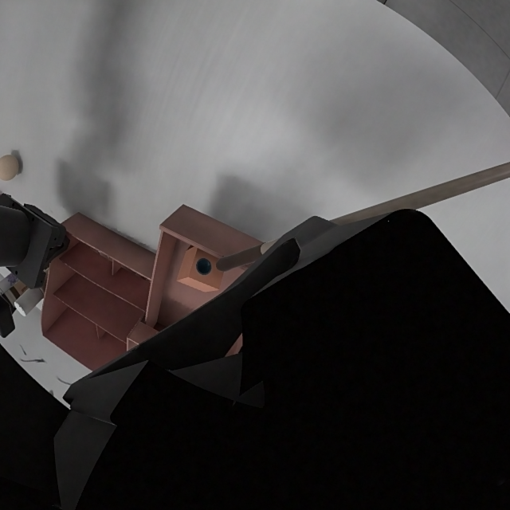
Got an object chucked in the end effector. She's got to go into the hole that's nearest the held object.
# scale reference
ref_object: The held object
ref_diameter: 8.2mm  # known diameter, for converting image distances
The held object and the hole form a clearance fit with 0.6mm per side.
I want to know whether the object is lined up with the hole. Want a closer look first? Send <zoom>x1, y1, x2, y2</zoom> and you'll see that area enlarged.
<zoom>180, 220, 280, 320</zoom>
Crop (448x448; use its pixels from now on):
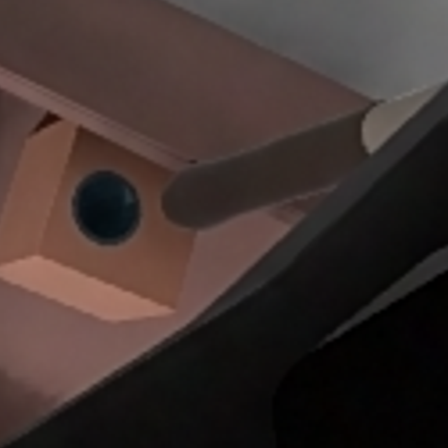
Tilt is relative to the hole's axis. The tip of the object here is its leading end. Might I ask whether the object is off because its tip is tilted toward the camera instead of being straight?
No
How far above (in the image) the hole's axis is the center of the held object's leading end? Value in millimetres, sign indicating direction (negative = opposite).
-2.5
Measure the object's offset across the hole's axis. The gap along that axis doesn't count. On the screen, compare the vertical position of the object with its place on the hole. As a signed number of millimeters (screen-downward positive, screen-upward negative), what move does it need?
-2.5 mm
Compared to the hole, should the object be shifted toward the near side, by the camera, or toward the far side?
Toward the far side, 2.8 mm.
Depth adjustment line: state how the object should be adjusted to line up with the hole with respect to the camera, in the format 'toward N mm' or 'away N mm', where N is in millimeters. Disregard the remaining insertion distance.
away 2.8 mm
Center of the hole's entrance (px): [107, 208]
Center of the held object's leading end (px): [185, 202]
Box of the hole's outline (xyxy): [77, 177, 135, 239]
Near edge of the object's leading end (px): [160, 210]
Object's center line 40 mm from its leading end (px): [357, 145]
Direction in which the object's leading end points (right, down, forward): [-0.53, 0.17, 0.83]
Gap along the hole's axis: 26.6 mm
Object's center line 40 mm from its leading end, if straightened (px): [385, 141]
